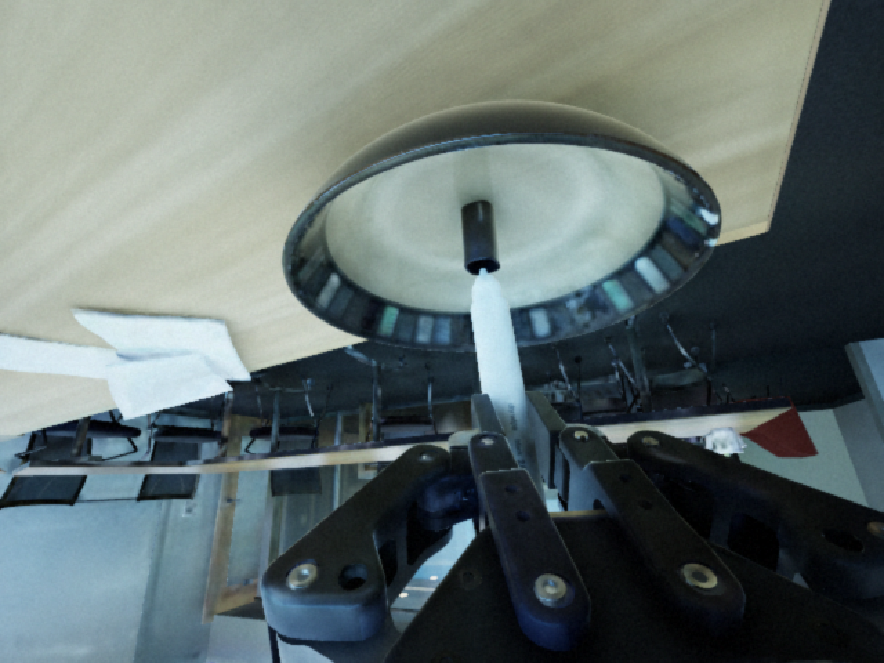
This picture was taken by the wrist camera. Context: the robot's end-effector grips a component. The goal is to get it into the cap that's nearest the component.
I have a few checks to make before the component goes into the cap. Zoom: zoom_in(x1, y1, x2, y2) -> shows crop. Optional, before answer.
zoom_in(410, 180, 550, 320)
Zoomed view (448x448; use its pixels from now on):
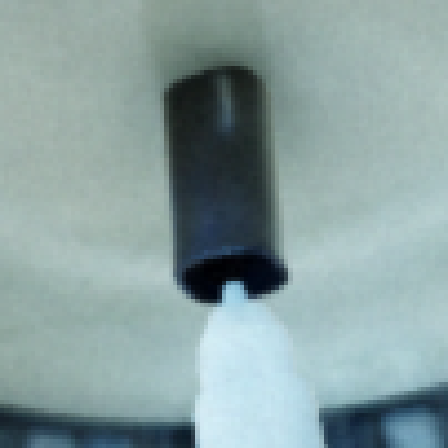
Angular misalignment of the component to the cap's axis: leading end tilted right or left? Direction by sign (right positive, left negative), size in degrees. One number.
-3.3
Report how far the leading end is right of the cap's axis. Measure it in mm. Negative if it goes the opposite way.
0.1
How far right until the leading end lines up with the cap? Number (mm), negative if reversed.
-0.1
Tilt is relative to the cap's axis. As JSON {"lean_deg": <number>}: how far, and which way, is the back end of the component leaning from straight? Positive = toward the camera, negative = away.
{"lean_deg": 12.2}
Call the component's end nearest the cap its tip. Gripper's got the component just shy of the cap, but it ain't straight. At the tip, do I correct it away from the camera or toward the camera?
Toward
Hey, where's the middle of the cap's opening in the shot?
(231, 277)
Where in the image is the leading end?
(233, 286)
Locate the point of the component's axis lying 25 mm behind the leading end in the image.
(254, 410)
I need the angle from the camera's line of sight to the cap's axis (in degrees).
61.2°
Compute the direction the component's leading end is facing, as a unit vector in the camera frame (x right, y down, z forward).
[-0.07, -0.84, 0.54]
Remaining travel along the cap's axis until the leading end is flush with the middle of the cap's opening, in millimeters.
2.5 mm
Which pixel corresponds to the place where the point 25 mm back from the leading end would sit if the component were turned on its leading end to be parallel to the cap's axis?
(246, 428)
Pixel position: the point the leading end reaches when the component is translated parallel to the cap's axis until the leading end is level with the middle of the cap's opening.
(232, 272)
